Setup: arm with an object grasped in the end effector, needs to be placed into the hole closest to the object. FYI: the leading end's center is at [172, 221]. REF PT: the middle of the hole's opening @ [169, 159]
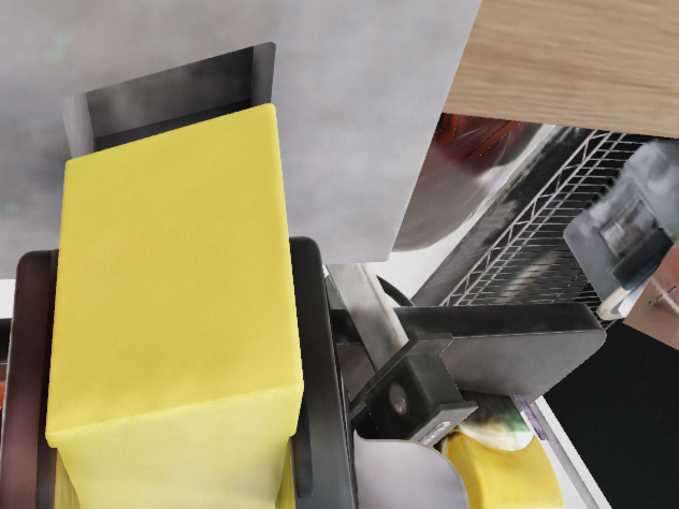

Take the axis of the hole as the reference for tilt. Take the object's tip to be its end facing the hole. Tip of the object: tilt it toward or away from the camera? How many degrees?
Toward, 5°

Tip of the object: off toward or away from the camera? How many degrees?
Away, 5°

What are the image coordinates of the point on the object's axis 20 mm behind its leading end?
[176, 346]

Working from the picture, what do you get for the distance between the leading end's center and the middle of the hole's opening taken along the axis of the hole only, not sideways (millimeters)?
10.5 mm

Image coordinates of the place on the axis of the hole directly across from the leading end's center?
[171, 220]

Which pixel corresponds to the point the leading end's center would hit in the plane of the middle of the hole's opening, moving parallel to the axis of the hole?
[170, 161]

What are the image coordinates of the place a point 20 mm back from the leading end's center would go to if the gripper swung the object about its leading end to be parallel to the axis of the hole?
[177, 353]

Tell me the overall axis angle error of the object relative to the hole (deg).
5 deg

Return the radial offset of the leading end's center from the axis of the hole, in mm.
0.4 mm
